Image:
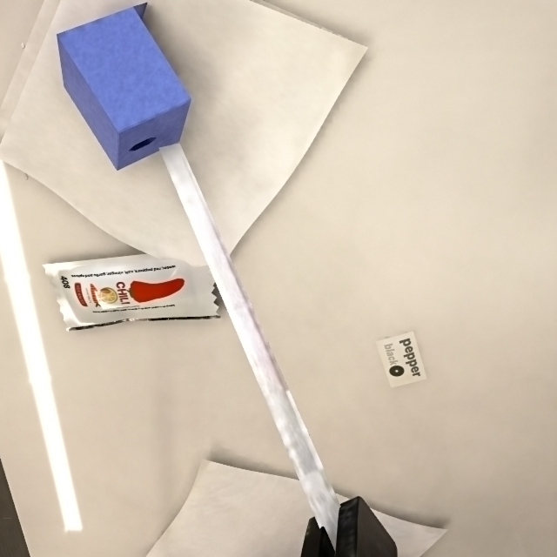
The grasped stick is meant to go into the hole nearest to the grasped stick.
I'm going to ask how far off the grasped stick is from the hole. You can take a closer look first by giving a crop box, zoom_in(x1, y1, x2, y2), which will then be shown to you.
zoom_in(110, 90, 230, 210)
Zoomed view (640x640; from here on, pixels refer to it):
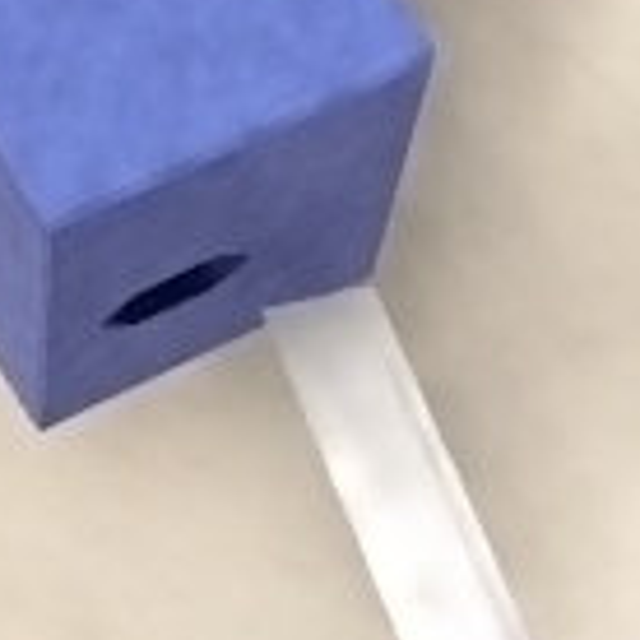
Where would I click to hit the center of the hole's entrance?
(176, 290)
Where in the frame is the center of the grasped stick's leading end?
(317, 298)
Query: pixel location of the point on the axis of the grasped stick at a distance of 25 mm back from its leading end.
(434, 566)
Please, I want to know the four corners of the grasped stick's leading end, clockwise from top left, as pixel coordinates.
(261, 309), (372, 284), (372, 286), (261, 312)
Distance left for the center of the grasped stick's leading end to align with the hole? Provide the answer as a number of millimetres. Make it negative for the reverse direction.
8
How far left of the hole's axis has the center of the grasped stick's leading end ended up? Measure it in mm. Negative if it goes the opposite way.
-8
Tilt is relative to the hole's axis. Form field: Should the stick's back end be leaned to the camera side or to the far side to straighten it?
The back end should be leaned 20° to the far side.
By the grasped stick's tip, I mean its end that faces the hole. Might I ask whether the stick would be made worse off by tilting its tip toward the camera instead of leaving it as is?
No
